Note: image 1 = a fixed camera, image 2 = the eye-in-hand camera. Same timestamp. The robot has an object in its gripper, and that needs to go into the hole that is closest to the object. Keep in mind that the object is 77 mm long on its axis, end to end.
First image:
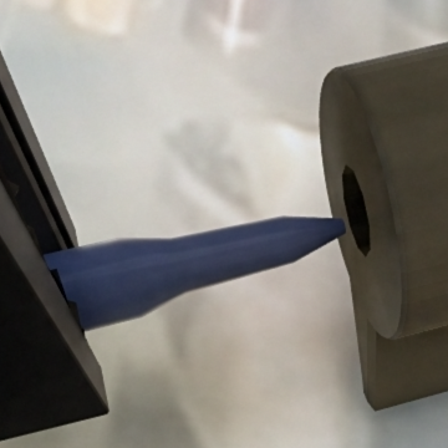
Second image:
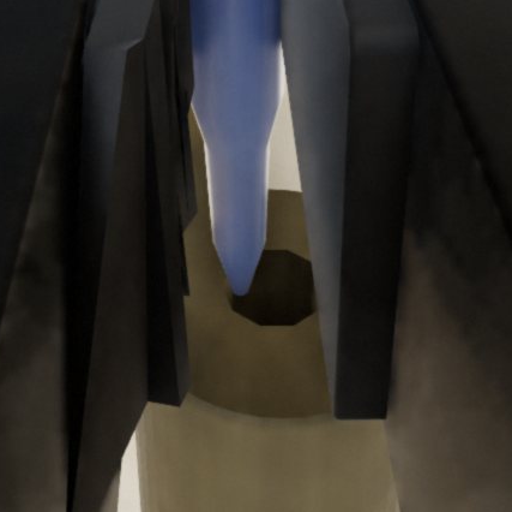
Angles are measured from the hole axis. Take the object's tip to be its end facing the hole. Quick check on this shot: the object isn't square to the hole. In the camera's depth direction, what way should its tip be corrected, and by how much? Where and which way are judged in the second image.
Toward the camera, 2°

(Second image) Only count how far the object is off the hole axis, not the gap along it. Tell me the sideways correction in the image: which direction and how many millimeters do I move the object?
Right, 4.0 mm

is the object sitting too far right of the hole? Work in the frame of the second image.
no

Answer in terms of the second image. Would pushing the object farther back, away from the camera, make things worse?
No

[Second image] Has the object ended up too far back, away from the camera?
No
